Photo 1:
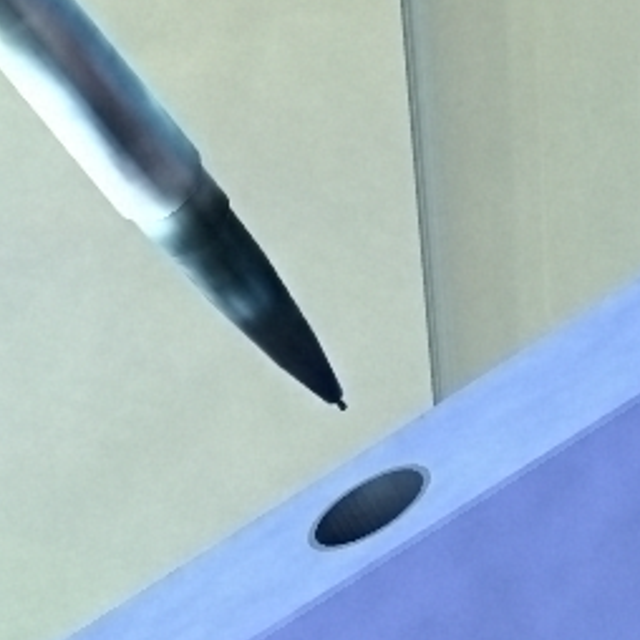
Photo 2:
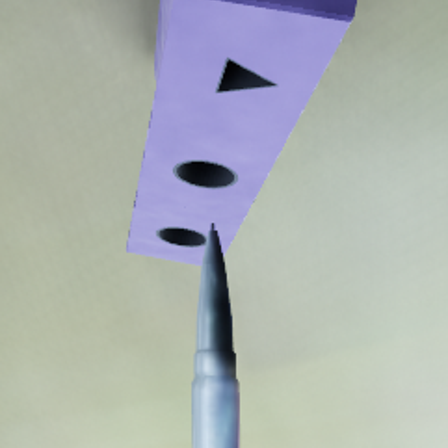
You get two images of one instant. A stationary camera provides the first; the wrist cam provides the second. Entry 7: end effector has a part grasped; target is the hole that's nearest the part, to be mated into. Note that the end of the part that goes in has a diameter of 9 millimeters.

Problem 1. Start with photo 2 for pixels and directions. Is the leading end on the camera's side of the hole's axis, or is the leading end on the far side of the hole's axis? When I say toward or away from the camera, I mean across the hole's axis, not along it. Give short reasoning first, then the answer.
Photo 2: leading end at (212, 223), hole at (205, 174)
Photo 1: leading end at (343, 407), hole at (369, 507)
Let g be the gap along the axis, d the offset away from photo 2's camera, and s the offset to the right in photo 2
s ≈ 3.2 mm
In photo 2 it looks 8.5 mm out along the axis: 0.91 g + 0.41 d = 8.5
In photo 1 it looks 2.8 mm across the axis (right is positive): -1.0 d + 0.09 s = 2.8
Solving: g = 10.5 mm, d = -2.5 mm
Final answer: camera's side
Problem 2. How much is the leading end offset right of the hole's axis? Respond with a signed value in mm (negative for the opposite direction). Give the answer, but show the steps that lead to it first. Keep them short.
Leading end at (212, 223), hole at (205, 174)
Gap along the axis ≈ 10.5 mm
Pushed straight in, it lands at (223, 171)
Its miss has a component of 16.9 px right
Scale that way ≈ 5.21 px/mm
Offset = 16.9 / 5.21 = 3.2 mm
Final answer: +3.2
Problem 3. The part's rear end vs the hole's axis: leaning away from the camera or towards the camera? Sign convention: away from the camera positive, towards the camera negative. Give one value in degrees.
+7
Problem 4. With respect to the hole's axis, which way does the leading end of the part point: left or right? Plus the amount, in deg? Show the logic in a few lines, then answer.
Leading end at (212, 223)
30 mm back along its center line: (214, 379)
If it were straight, that would be at (182, 374)
The difference has a component of 33.3 px right
At about 5.34 px/mm, that's 33.3 / 5.34 = 6.2 mm
Its rear end leans asin(6.2 / 30) = 12° that way, so its leading end points left
Final answer: left, 12°
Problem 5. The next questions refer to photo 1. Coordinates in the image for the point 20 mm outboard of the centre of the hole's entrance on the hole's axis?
(257, 328)
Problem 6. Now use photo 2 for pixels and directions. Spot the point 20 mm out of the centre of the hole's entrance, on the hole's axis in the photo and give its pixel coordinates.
(185, 272)
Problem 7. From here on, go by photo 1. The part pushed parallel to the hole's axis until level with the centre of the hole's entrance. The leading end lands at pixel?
(402, 501)
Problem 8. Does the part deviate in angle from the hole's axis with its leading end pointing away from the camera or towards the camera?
away
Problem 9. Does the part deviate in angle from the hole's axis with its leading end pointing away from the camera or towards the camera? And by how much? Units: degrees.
away, 13°
